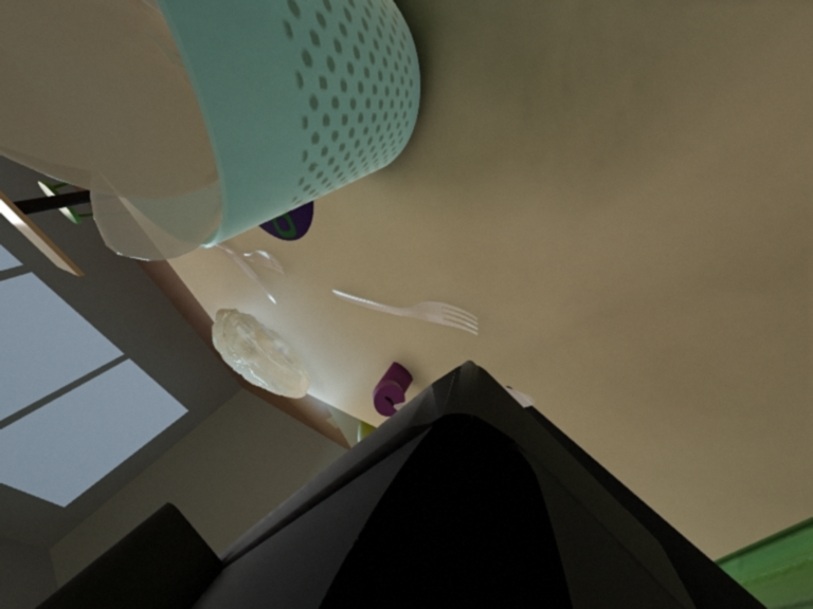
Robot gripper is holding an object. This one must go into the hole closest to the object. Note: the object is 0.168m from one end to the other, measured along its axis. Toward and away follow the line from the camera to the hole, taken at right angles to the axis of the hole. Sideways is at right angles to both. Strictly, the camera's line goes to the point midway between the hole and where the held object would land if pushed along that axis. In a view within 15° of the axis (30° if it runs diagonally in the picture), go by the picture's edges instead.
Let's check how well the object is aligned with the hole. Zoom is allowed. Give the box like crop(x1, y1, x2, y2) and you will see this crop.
crop(340, 340, 450, 450)
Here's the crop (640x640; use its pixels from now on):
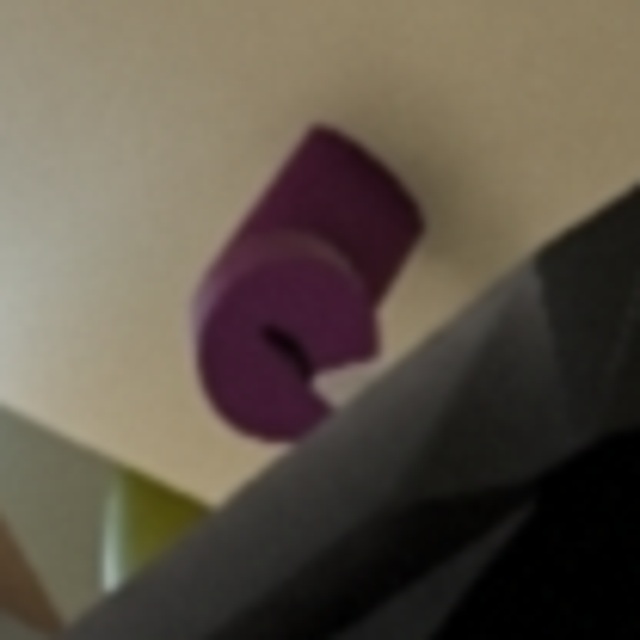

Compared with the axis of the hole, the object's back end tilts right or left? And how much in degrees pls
Unclear from this view: probably between 11° left and 23° right. I'd look again from closer, or from another side.

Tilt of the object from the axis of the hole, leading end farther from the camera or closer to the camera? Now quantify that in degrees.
Hard to tell from this view: probably between 11° farther and 47° farther. I'd look again from closer, or from another side.

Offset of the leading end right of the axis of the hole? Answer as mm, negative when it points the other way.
3.0

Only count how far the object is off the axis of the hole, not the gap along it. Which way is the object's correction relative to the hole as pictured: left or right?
Left
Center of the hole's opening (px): (290, 350)
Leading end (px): (333, 404)
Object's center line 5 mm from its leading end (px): (340, 403)
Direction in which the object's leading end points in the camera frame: [-0.24, 0.42, 0.87]
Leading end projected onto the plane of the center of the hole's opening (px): (309, 349)
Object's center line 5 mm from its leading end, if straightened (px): (339, 417)
